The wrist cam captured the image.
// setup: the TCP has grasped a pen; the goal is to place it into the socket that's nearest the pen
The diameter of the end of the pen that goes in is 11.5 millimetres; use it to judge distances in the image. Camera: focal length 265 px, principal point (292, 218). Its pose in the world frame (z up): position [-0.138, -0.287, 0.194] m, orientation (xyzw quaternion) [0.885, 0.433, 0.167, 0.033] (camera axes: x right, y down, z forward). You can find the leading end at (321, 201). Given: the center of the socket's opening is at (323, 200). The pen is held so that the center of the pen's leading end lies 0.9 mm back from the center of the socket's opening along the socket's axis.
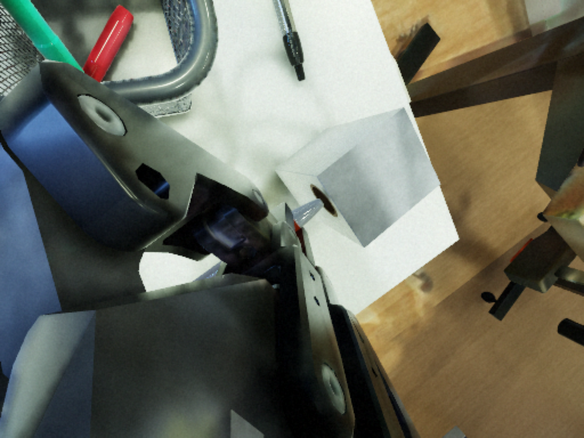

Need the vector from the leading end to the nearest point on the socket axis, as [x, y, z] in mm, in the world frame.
[0.3, 0.0, 0.0]

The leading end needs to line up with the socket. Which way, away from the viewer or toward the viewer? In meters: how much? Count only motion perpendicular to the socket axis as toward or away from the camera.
Unclear from this view: probably between 0.009 m toward and 0.002 m away. I'd look again from closer, or from another side.

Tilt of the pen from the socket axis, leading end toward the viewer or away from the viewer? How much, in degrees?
Toward, 11°

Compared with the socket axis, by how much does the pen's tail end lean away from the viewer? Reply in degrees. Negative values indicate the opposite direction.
11

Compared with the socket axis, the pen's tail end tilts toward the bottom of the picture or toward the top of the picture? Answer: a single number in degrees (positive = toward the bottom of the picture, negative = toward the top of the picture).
-4

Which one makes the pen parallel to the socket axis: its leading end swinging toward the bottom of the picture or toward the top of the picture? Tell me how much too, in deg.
Up, 4°

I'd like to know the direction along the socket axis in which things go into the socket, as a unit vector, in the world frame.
[0.00, 1.00, 0.00]

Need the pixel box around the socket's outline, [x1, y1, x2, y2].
[312, 187, 335, 214]

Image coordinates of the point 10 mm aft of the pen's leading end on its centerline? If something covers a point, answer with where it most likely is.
(305, 213)

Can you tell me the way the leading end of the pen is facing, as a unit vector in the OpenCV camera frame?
[0.81, -0.57, -0.11]

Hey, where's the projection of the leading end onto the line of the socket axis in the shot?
(322, 201)

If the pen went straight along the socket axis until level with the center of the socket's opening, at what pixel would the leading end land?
(323, 200)
